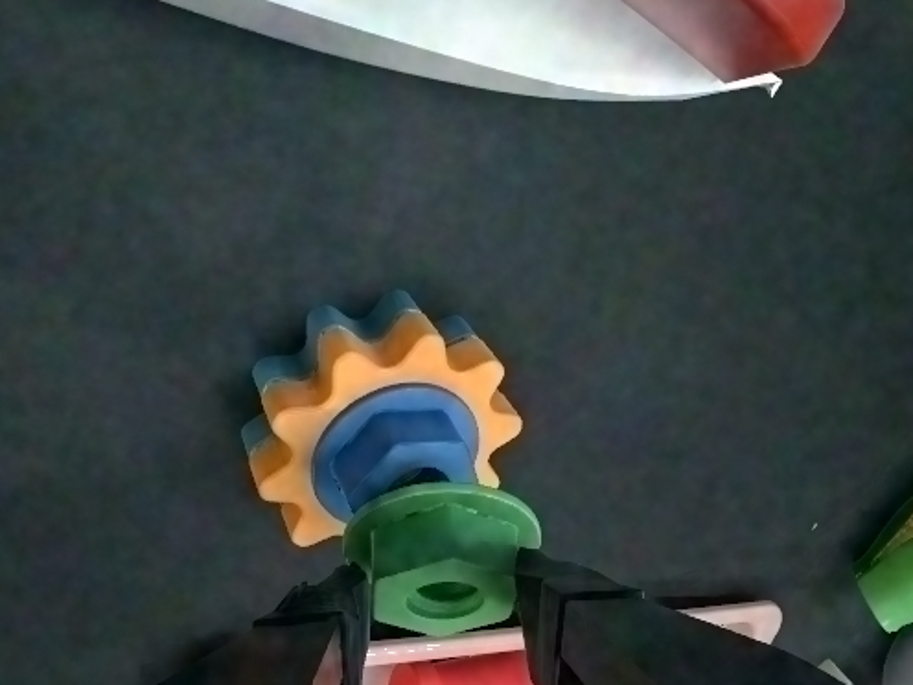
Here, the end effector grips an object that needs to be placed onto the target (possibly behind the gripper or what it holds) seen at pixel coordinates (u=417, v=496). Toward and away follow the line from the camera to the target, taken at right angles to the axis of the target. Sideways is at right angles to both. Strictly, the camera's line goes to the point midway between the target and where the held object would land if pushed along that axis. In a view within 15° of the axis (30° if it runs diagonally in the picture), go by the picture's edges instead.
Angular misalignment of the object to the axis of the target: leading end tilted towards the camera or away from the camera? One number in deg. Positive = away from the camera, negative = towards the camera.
-6.0
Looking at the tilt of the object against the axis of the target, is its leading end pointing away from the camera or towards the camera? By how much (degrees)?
6.0° towards
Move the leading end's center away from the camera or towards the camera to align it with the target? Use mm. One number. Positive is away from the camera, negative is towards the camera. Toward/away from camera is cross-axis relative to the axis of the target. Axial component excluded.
+0.3
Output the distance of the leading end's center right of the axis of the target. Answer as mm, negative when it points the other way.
+0.2
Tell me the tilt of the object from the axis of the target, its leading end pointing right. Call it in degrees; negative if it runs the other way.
+20.9
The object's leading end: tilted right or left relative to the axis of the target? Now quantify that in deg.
20.9° right
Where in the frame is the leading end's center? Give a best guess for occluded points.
(441, 538)
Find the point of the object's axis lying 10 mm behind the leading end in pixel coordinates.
(444, 588)
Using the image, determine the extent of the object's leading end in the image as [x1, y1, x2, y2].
[342, 479, 539, 587]
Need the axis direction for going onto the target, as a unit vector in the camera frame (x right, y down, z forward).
[-0.33, -0.64, 0.69]
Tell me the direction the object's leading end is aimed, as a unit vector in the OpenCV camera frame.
[-0.02, -0.82, 0.56]
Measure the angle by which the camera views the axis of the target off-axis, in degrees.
45.6
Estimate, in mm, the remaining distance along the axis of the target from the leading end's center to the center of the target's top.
12.1 mm
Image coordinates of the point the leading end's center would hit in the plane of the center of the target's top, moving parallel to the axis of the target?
(417, 494)
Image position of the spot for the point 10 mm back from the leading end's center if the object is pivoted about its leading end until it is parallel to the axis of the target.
(463, 578)
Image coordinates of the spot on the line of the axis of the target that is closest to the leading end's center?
(441, 540)
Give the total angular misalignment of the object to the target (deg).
21.7
